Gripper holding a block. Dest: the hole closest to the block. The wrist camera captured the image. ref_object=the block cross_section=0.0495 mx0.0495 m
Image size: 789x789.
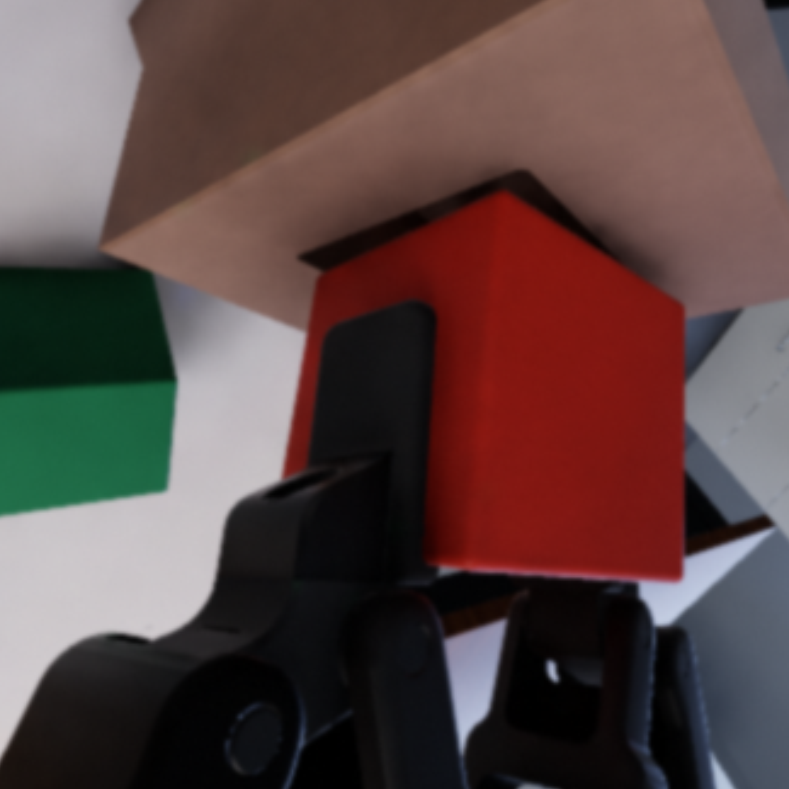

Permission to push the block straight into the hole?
Not yet. Tilt the block's back end 3 degrees right and 2 degrees to the near side, pivoting on its leading end. Turn it 10 degrees clockwise, as seen from its back end. Move the block 3 mm left and 4 mm to the far side. Then slide it straight in.

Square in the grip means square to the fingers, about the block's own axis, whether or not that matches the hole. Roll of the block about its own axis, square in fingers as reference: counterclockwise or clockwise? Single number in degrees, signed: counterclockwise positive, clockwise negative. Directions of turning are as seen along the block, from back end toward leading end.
8
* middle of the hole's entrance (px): [481, 277]
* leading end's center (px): [498, 287]
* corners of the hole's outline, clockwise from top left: [293, 257], [524, 166], [654, 295], [456, 340]
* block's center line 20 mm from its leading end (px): [489, 391]
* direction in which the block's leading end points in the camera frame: [0.10, -0.96, 0.27]
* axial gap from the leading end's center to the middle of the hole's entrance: 4 mm
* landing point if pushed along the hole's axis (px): [499, 269]
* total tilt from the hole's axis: 4 degrees
